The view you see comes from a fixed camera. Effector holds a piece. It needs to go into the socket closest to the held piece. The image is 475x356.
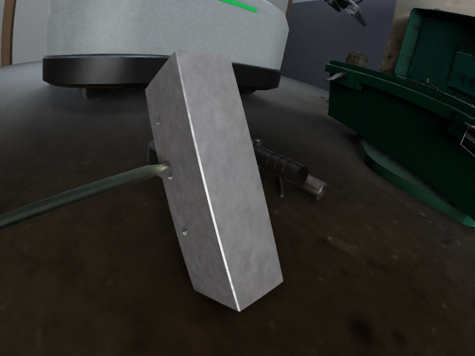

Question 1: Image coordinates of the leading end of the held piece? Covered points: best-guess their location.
(167, 166)
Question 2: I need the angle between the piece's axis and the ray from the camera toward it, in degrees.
74°
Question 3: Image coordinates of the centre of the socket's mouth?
(169, 172)
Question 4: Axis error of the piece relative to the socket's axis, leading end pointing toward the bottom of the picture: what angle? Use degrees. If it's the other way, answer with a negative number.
-5
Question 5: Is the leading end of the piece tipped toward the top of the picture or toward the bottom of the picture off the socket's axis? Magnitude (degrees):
Up, 5°
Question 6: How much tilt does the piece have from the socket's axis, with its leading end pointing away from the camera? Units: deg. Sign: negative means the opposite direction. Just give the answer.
-8
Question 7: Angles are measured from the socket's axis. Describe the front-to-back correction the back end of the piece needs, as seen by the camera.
Leaning toward the camera
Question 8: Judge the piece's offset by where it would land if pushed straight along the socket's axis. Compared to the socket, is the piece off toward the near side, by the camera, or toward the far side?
Toward the near side, 5.4 mm.
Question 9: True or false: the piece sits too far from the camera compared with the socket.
False
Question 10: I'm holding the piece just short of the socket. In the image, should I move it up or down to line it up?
down
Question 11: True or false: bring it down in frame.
True
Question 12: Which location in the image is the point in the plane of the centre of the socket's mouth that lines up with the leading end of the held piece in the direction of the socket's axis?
(172, 165)
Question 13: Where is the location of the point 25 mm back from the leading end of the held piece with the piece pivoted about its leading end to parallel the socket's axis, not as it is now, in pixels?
(114, 176)
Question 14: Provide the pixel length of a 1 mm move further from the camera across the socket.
0.8
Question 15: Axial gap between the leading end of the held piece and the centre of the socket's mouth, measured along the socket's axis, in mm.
2.8 mm
